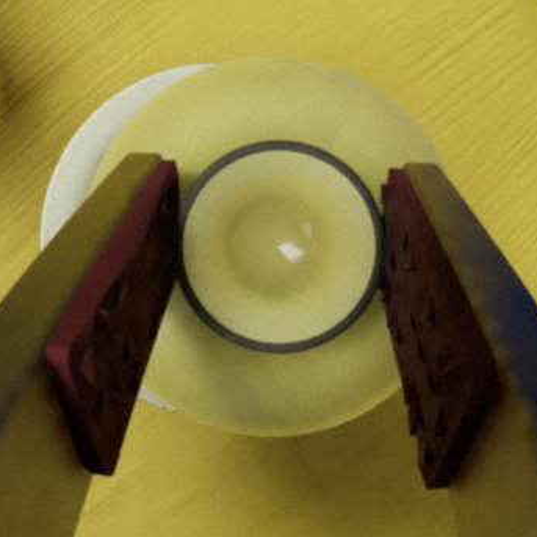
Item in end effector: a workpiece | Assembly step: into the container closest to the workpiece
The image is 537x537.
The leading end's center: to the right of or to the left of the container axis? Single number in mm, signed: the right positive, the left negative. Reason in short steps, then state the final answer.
Leading end at (273, 246), container at (209, 237)
Gap along the axis ≈ 27.3 mm
Pushed straight in, it lands at (271, 246)
Its miss has a component of 61.2 px to the right
Scale that way ≈ 4.1 px/mm
Offset = 61.2 / 4.1 = 14.9 mm
Answer: 14.9

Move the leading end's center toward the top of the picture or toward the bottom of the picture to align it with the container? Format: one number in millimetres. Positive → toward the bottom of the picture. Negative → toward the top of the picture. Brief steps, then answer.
Leading end at (273, 246), container at (209, 237)
Gap along the axis ≈ 27.3 mm
Pushed straight in, it lands at (271, 246)
Its miss has a component of 8.6 px toward the bottom of the picture
Scale that way ≈ 4.11 px/mm
Offset = 8.6 / 4.11 = 2.1 mm
Answer: -2.1

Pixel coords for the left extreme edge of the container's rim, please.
(45, 235)

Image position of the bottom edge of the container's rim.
(212, 409)

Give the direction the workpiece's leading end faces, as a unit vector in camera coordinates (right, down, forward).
[-0.07, 0.06, 1.00]

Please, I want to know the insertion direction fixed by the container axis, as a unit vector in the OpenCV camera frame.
[-0.07, 0.07, 1.00]

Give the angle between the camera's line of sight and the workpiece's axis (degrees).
1°

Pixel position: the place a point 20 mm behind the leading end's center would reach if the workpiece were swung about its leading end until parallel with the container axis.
(277, 246)
